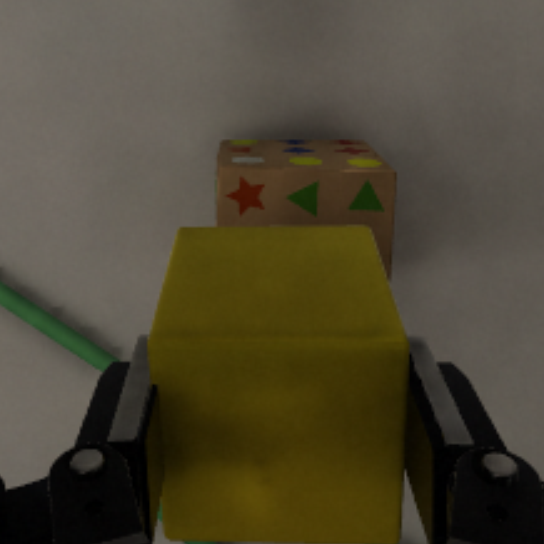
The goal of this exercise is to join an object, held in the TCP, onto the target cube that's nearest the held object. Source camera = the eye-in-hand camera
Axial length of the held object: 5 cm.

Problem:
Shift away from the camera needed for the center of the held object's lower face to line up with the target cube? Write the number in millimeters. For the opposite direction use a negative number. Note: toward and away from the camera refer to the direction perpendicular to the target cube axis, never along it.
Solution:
-3
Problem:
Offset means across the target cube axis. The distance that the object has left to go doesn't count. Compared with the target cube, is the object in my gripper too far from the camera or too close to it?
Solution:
It's too far from the camera.
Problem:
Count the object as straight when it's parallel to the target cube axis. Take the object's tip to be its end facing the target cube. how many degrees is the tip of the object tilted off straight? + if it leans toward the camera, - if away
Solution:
+10.1°
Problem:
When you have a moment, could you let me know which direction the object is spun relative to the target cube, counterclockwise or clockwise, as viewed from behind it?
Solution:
Counterclockwise
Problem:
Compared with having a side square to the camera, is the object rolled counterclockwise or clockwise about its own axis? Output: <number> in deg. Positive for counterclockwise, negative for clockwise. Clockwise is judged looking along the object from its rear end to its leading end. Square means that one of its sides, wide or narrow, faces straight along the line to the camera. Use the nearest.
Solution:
-1.0
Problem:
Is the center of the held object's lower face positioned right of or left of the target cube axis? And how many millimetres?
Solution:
11 mm left
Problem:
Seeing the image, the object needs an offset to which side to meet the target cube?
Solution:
The right
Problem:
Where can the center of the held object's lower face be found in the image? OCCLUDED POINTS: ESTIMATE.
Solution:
(274, 308)
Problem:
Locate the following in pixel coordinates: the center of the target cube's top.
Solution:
(303, 255)
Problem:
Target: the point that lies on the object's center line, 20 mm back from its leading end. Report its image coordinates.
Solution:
(275, 355)
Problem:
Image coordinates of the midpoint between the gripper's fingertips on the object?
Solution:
(274, 370)
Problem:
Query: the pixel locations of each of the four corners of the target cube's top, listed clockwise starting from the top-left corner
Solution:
(217, 165), (398, 172), (387, 343), (213, 336)
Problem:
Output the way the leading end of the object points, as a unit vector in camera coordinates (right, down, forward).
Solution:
[0.05, -0.30, 0.95]
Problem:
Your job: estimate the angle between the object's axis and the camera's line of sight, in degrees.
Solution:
32.9
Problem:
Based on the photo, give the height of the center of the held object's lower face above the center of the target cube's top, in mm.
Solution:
28
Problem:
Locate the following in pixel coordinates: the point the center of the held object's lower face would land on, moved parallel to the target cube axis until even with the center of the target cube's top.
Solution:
(271, 271)
